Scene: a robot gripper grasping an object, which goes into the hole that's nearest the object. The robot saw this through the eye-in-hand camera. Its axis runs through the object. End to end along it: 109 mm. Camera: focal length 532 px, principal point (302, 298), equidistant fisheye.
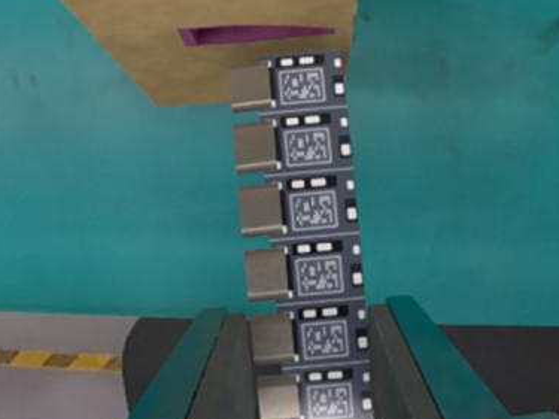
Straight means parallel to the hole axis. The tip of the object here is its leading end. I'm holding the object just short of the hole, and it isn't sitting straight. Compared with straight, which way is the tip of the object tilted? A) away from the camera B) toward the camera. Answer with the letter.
B

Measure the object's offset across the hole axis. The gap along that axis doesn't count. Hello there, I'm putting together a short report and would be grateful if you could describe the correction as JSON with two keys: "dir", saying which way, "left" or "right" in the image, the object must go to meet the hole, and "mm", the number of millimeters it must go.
{"dir": "left", "mm": 5}

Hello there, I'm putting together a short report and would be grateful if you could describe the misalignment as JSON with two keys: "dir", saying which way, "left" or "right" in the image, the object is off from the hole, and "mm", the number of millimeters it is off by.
{"dir": "right", "mm": 5}

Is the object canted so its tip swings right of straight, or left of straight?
Left

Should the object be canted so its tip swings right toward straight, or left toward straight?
Right

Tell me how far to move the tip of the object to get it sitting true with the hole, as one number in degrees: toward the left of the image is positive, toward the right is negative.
-5.3°
